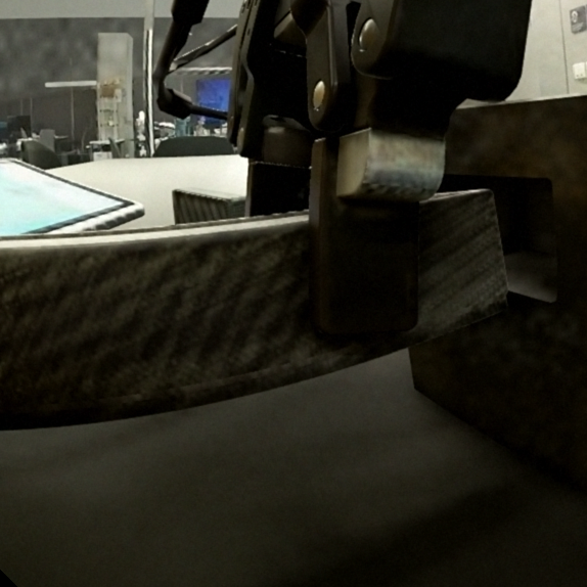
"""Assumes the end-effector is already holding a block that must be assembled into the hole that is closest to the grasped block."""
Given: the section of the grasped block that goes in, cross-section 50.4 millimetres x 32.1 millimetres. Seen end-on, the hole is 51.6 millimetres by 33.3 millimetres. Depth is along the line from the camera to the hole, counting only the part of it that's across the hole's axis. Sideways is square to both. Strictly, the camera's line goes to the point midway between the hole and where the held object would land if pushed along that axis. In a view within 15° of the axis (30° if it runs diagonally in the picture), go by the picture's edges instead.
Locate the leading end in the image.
[448, 244]
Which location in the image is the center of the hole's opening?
[489, 231]
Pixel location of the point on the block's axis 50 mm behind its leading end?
[283, 282]
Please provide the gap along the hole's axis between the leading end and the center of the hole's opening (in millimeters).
9 mm
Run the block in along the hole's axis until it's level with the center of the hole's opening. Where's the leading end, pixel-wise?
[472, 238]
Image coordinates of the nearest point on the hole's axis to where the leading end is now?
[464, 237]
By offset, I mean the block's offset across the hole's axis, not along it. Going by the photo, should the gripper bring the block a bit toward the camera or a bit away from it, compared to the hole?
A bit toward the camera, 9 mm.
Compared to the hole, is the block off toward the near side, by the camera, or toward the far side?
Toward the far side, 9 mm.
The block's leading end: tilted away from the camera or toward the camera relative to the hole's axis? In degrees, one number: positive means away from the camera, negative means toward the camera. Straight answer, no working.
3
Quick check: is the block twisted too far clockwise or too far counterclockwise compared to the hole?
counterclockwise
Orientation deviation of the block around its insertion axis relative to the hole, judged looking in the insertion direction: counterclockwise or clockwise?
counterclockwise
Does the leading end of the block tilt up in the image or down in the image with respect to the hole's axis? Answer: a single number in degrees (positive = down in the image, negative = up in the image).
-1
